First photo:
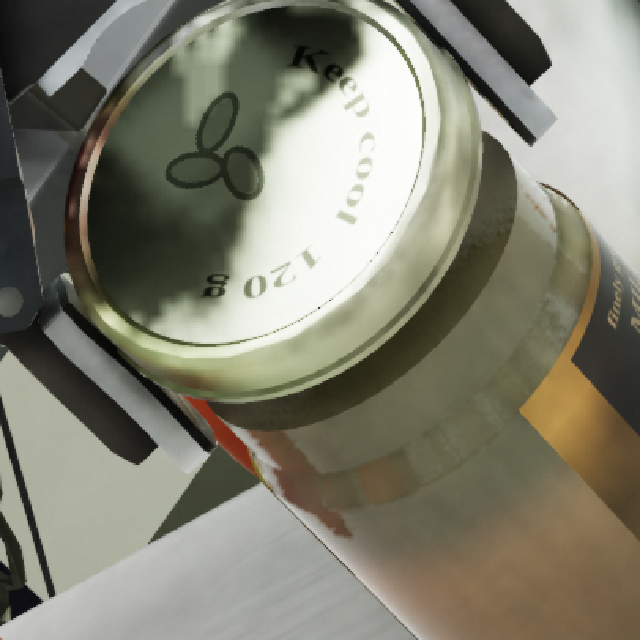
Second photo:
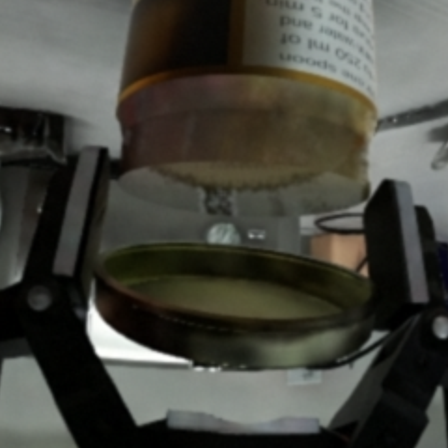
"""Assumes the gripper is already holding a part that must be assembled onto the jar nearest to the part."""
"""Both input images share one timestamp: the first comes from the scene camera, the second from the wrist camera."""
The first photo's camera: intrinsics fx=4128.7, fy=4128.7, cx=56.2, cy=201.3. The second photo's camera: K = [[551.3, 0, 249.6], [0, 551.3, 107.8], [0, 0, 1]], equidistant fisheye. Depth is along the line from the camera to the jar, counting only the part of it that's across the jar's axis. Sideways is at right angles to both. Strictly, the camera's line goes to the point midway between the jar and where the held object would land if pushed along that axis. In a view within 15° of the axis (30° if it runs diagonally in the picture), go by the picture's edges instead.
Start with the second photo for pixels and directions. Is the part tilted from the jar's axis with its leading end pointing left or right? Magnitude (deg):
4 deg right
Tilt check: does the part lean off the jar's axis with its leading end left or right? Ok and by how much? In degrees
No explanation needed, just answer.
4 deg right
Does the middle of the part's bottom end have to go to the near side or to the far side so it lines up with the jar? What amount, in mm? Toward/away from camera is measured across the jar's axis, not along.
0.5 mm to the near side
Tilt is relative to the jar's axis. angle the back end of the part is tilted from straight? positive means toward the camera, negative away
-19°
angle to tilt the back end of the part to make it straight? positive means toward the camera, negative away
+19°
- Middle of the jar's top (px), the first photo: (353, 274)
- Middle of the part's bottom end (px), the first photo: (281, 200)
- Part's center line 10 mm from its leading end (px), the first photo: (253, 173)
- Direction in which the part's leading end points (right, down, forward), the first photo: [0.51, 0.45, 0.74]
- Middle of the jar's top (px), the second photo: (243, 195)
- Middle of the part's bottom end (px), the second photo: (238, 273)
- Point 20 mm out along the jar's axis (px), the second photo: (240, 270)
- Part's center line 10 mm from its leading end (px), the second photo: (234, 308)
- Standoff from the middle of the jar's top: 20.8 mm
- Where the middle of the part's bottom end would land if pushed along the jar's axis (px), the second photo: (241, 195)
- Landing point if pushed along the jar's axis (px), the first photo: (352, 277)
